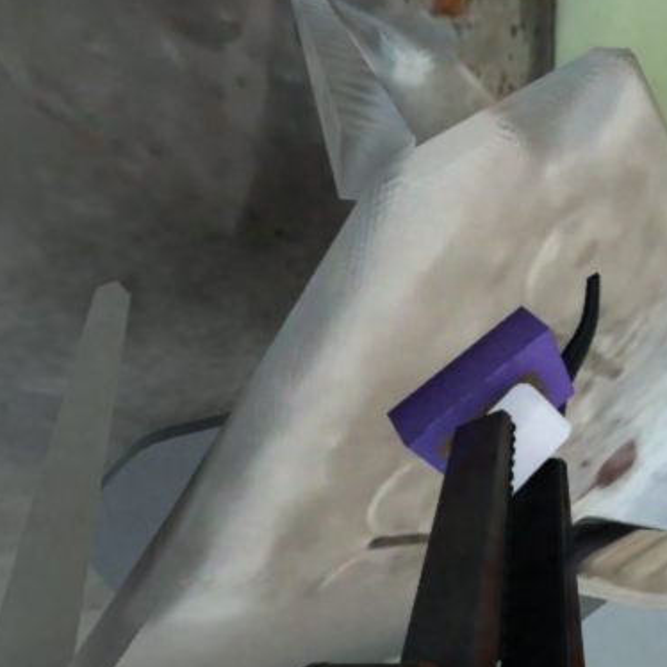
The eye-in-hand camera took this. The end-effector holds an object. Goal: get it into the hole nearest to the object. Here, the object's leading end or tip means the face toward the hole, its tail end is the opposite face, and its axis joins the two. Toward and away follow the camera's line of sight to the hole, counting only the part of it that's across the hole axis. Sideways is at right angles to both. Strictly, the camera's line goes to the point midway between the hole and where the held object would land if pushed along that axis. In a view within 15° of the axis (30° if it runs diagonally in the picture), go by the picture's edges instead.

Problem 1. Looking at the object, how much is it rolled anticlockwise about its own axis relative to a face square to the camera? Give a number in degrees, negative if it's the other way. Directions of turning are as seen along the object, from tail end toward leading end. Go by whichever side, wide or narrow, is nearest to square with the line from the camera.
+9
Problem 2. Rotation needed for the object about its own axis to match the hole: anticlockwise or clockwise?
clockwise
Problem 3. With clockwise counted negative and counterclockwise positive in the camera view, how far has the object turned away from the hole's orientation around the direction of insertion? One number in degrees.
+9°
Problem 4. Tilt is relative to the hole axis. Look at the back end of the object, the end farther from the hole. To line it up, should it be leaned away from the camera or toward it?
Away
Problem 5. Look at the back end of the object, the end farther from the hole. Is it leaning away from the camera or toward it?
Toward it
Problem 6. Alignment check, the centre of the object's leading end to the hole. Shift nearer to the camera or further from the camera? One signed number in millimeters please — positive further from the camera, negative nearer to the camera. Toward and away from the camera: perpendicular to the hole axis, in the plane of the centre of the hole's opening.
+3.8
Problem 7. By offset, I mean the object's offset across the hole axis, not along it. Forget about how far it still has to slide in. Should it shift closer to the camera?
No
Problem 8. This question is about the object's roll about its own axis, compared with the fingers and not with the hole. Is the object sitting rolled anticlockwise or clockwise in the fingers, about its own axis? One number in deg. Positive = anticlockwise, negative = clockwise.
-1
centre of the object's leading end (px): (502, 432)
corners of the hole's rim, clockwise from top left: (442, 445), (528, 375), (546, 408), (471, 471)
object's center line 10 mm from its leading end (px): (514, 446)
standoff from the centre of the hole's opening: 5.9 mm
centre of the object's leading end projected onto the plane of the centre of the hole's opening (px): (494, 422)
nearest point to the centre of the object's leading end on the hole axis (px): (506, 435)
